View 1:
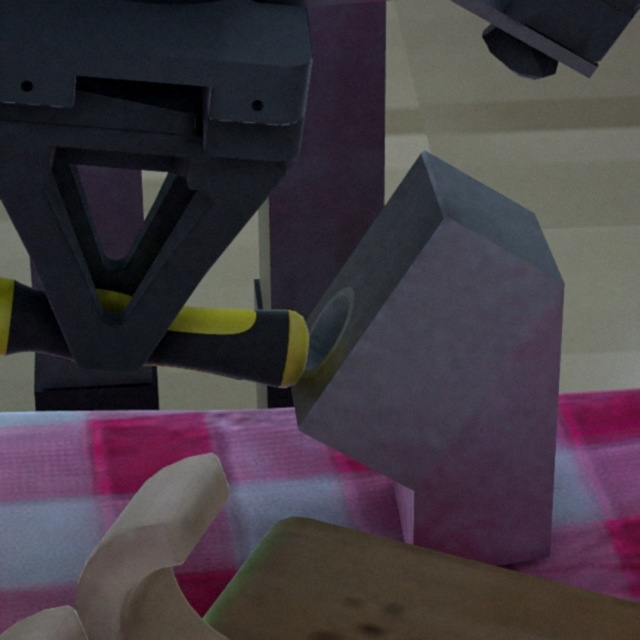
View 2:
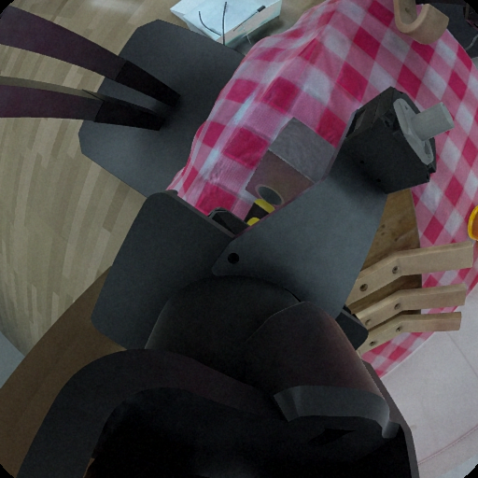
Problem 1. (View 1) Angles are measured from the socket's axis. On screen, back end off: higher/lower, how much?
Lower, 21°
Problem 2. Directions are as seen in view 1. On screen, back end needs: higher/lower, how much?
Higher, 21°
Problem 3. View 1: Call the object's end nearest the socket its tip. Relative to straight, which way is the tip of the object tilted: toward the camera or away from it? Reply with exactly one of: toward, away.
toward
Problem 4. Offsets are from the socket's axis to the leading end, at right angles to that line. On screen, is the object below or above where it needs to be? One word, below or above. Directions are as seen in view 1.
below
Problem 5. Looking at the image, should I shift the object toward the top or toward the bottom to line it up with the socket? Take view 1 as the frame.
Shift it toward the top of the image.
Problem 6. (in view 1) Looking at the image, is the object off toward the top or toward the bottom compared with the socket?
It's off toward the bottom of the image.
